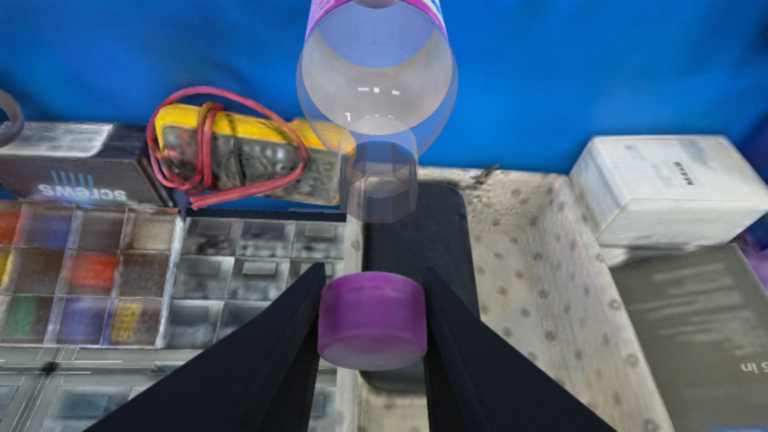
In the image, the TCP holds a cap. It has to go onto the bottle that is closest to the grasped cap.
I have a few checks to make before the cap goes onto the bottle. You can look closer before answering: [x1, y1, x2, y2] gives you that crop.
[210, 120, 510, 420]
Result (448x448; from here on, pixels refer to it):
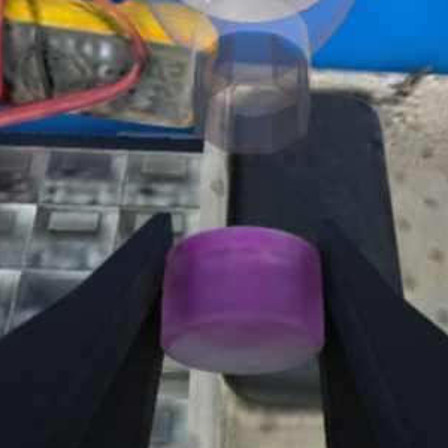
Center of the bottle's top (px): (251, 120)
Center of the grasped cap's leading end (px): (243, 263)
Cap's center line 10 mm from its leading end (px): (242, 313)
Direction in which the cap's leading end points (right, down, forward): [-0.01, -0.79, 0.61]
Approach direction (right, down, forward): [-0.02, -0.80, 0.60]
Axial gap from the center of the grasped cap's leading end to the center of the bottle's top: 0.024 m
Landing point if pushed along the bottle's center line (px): (243, 161)
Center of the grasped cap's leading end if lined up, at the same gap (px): (252, 228)

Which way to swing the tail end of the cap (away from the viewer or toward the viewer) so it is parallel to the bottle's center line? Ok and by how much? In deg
1° away

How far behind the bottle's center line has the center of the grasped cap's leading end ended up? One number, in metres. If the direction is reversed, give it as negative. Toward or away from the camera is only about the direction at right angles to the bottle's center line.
0.014
